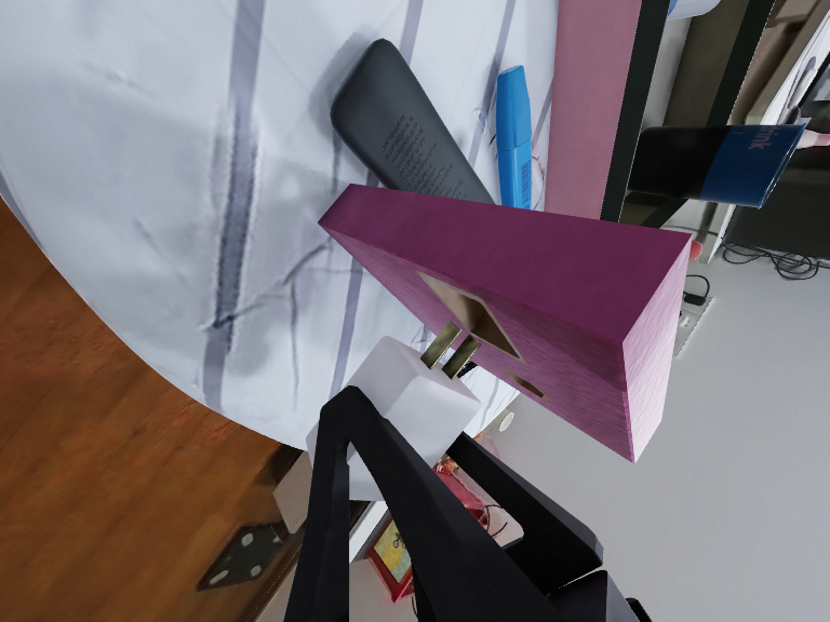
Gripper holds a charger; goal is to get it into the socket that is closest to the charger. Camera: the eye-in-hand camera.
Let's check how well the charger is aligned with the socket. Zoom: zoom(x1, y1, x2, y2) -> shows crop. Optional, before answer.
zoom(200, 180, 620, 600)
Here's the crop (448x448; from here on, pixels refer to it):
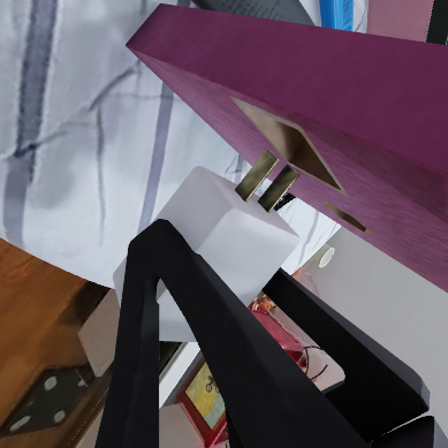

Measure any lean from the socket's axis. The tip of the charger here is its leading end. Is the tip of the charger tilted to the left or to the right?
The tip is tilted to the right.

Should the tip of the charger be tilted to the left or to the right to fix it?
The tip should be tilted to the left.

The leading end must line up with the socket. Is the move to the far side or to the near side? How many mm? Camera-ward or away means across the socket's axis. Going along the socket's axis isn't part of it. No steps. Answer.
Near side, 2.5 mm

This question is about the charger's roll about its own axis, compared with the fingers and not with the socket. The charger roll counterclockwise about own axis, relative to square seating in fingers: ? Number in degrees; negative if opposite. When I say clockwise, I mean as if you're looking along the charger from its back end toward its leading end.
14

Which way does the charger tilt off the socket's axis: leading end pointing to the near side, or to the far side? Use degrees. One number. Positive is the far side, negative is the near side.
-12

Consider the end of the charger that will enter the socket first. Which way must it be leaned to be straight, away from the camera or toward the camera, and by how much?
Away from the camera, 12°

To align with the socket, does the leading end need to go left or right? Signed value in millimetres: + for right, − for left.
0.1

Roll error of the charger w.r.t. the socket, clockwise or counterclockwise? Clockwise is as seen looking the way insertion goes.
Counterclockwise
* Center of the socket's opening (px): (292, 149)
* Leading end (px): (283, 162)
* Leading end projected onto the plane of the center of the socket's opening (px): (291, 150)
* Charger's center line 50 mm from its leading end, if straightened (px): (188, 293)
